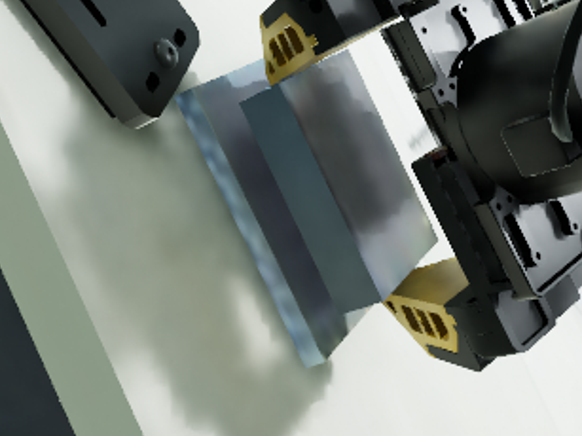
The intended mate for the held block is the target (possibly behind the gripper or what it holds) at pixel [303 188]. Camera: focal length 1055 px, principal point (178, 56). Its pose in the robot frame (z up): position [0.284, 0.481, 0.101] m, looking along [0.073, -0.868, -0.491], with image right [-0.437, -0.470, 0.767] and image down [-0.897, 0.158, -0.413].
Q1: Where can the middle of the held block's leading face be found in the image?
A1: (324, 181)
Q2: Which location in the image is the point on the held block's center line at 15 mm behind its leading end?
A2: (354, 169)
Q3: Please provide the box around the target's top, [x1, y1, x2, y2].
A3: [189, 47, 400, 363]
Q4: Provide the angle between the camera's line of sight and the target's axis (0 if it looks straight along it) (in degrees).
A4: 64°
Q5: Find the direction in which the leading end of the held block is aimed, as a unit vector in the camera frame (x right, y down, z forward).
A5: [-0.74, 0.39, 0.55]
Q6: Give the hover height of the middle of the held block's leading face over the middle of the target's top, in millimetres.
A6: 14.6 mm
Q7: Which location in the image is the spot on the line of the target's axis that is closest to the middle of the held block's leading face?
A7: (332, 176)
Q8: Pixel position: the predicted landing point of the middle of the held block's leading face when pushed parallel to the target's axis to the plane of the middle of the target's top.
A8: (295, 193)
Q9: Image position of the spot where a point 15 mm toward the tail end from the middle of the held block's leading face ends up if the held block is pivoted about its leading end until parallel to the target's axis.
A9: (355, 168)
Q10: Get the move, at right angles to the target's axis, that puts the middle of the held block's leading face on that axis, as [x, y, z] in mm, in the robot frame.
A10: [-0.4, -9.2, 0.0]
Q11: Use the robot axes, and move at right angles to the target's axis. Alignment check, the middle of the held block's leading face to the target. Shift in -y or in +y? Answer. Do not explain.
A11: -y
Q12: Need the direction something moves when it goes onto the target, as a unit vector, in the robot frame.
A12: [0.00, 0.00, -1.00]
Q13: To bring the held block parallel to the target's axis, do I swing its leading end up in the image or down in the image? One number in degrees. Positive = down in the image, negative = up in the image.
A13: 1
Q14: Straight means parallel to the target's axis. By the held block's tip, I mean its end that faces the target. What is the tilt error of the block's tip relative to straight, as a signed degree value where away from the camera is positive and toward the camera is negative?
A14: +4°
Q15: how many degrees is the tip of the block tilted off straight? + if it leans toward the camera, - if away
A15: -4°
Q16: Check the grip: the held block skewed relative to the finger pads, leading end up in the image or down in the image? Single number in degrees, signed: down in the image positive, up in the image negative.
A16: 0
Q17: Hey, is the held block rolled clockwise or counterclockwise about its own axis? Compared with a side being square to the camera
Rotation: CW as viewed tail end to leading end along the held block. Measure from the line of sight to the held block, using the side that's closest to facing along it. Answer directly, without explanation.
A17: Counterclockwise
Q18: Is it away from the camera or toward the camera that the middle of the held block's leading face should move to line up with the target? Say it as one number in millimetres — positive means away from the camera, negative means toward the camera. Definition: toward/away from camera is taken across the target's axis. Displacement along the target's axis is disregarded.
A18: 9.2
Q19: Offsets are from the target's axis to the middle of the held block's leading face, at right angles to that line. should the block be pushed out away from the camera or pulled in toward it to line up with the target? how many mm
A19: pushed out away from the camera, 9.2 mm
